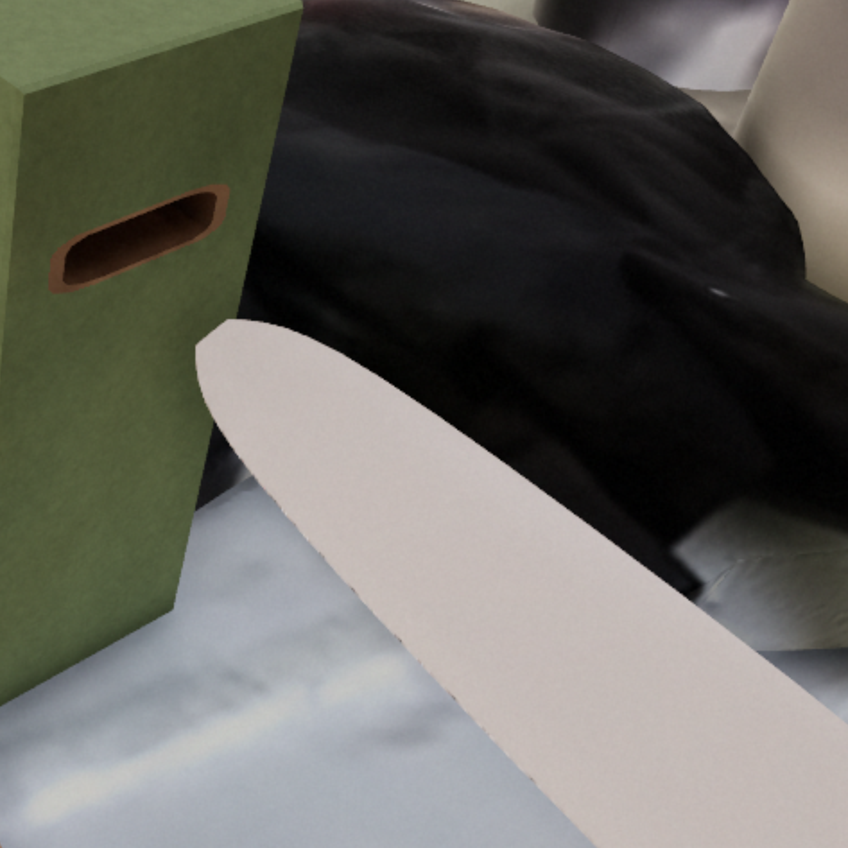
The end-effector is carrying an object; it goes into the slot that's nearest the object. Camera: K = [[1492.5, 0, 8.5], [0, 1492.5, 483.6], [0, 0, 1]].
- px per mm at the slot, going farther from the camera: 6.6
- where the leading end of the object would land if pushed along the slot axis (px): [136, 277]
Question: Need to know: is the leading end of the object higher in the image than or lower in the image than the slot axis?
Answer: lower
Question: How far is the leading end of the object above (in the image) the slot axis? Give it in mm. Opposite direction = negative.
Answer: -3.1
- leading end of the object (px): [212, 334]
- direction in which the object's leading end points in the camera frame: [-0.61, -0.64, 0.47]
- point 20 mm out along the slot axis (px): [303, 355]
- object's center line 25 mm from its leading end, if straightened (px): [433, 500]
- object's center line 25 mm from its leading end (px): [425, 522]
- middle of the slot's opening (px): [141, 237]
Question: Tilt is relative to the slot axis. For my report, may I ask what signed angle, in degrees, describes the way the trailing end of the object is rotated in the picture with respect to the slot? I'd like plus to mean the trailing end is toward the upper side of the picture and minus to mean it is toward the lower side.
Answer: -4.1°
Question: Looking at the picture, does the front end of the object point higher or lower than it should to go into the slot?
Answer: higher
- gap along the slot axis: 10.1 mm
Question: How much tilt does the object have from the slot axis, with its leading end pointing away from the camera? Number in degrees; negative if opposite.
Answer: -5.1
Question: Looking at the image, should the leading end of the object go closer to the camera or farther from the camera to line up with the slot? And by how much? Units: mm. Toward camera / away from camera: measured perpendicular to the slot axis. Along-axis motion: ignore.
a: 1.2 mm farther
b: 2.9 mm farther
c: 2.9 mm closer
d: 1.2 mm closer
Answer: c
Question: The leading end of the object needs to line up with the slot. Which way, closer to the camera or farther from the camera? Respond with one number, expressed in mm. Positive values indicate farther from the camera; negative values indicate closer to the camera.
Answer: -2.9
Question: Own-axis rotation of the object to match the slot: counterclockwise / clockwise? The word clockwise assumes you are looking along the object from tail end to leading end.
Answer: clockwise
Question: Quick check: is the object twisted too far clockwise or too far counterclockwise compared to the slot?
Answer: counterclockwise
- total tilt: 6.5°
